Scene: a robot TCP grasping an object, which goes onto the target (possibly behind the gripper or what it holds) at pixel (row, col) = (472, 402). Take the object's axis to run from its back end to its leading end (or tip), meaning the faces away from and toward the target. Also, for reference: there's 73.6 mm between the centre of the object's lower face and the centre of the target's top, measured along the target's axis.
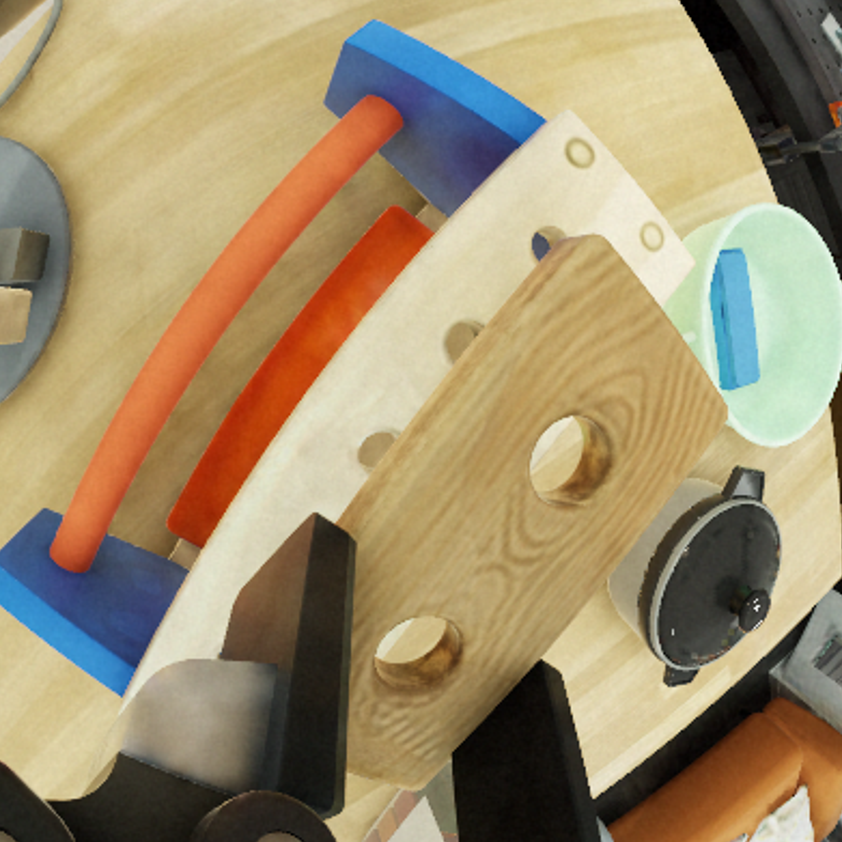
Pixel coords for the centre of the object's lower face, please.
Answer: (475, 535)
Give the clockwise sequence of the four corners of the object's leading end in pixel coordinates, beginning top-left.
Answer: (562, 231), (698, 402), (405, 762), (219, 693)
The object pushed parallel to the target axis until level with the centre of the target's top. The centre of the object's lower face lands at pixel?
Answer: (377, 441)
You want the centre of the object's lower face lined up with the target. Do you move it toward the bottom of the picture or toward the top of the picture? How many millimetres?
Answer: 10 mm down
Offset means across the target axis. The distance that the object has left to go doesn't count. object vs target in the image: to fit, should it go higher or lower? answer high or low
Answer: low
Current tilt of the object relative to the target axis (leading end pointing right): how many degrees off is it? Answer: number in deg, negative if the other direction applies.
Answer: -0.7
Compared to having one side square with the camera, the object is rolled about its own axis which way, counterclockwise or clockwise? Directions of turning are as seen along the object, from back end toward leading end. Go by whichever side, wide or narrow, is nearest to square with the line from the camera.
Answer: counterclockwise
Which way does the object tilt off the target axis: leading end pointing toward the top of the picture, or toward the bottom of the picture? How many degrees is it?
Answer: 1.3 degrees up
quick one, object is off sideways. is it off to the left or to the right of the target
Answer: to the left
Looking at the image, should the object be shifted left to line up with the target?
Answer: No
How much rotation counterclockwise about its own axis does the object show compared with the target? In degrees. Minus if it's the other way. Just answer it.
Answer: +0.6
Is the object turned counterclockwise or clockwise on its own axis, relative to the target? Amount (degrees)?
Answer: 0.6 degrees counterclockwise
